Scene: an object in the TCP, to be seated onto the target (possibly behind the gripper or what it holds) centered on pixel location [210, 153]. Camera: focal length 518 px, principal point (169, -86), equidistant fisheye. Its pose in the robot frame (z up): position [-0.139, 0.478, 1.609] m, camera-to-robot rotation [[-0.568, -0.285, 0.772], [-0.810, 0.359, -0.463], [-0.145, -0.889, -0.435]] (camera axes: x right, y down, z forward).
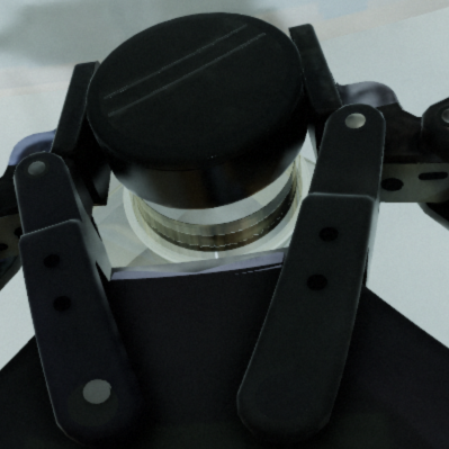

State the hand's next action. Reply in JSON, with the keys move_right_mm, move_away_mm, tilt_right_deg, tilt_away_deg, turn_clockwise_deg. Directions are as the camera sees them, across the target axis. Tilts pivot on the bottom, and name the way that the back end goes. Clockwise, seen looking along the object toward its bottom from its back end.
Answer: {"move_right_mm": 0.4, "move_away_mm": -2.5, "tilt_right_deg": 4, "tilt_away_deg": -3, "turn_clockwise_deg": 0}
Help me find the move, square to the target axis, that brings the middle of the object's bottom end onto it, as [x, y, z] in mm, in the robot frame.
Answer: [-2.3, 1.0, 0.0]
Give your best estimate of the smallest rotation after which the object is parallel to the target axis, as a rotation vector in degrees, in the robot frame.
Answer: [2, -5, 0]
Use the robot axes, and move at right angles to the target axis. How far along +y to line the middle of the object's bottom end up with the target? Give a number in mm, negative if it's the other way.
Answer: 1
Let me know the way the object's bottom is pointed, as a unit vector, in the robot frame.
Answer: [-0.08, -0.03, -1.00]
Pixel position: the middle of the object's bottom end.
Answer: (205, 126)
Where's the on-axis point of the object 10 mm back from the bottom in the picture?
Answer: (198, 101)
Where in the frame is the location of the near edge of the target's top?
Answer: (223, 228)
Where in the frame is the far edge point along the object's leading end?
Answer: (195, 64)
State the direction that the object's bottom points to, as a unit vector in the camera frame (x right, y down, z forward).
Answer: [0.22, 0.90, 0.38]
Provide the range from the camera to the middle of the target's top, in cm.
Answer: 14.7 cm
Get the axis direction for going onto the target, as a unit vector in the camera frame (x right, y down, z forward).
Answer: [0.15, 0.89, 0.43]
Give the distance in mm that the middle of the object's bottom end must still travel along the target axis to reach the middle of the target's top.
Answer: 9 mm
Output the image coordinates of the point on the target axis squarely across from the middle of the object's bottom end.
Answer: (207, 133)
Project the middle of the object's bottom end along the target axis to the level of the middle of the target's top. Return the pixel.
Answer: (208, 147)
